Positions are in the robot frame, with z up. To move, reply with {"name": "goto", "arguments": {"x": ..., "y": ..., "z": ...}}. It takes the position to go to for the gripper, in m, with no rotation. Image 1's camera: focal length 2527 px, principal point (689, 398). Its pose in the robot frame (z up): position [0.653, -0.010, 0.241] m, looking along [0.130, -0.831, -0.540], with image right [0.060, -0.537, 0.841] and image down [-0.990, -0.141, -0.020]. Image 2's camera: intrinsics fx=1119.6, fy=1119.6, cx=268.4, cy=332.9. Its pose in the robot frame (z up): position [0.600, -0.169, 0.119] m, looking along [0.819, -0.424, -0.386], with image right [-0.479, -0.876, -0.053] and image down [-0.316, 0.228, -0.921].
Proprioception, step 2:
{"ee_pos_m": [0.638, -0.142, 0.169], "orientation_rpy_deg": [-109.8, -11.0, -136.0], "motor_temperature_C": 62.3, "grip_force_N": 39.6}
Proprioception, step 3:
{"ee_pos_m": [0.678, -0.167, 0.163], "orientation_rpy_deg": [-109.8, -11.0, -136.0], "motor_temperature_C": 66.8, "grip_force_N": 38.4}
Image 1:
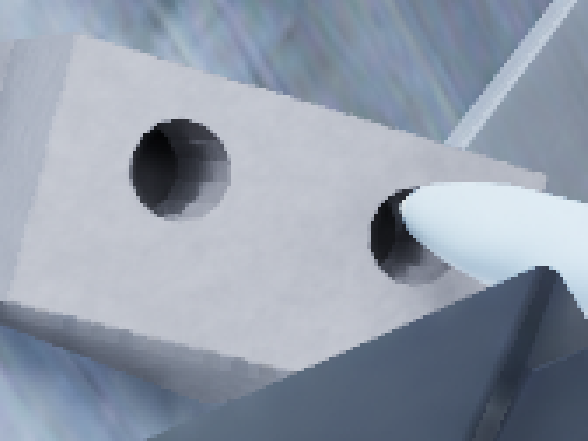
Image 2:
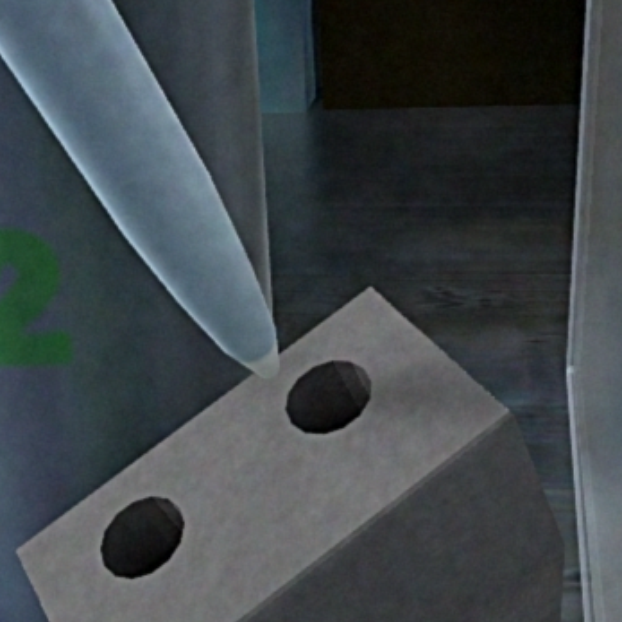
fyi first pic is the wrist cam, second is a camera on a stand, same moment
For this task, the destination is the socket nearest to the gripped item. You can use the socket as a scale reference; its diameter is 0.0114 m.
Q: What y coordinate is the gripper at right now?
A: -0.167 m

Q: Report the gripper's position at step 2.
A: [0.638, -0.142, 0.169]

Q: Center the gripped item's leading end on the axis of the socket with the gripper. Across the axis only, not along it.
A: {"name": "goto", "arguments": {"x": 0.675, "y": -0.171, "z": 0.164}}
